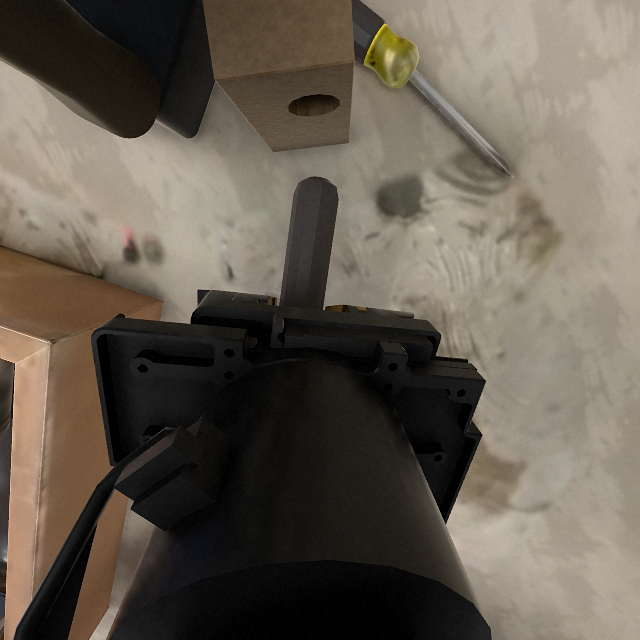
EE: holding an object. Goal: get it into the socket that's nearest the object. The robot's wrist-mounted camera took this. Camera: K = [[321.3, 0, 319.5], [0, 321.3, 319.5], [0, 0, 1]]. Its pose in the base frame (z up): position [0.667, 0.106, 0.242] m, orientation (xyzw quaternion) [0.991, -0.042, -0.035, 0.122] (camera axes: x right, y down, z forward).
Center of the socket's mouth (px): (313, 106)
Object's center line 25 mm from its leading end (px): (312, 229)
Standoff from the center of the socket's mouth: 32.0 mm
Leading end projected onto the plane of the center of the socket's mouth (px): (312, 110)
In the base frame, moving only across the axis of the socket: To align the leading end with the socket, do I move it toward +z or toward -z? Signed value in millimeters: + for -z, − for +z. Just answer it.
-4.4
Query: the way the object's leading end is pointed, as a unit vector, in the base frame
[0.21, 0.97, -0.14]
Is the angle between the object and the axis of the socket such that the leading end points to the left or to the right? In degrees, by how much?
Right, 12 deg
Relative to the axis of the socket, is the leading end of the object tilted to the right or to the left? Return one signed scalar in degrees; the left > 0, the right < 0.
-12
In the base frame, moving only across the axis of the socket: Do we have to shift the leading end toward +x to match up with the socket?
Yes
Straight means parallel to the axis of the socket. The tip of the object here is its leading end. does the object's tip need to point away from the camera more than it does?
no
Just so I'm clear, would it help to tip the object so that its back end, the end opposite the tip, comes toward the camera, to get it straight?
No
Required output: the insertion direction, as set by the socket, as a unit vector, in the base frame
[0.00, 1.00, 0.00]
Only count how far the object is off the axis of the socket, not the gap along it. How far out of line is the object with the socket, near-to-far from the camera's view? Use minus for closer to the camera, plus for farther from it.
+4.4 mm
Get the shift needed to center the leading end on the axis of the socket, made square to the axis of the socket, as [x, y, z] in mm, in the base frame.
[1.1, 0.0, 4.4]
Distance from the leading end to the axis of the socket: 4.5 mm
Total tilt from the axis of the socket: 15 deg
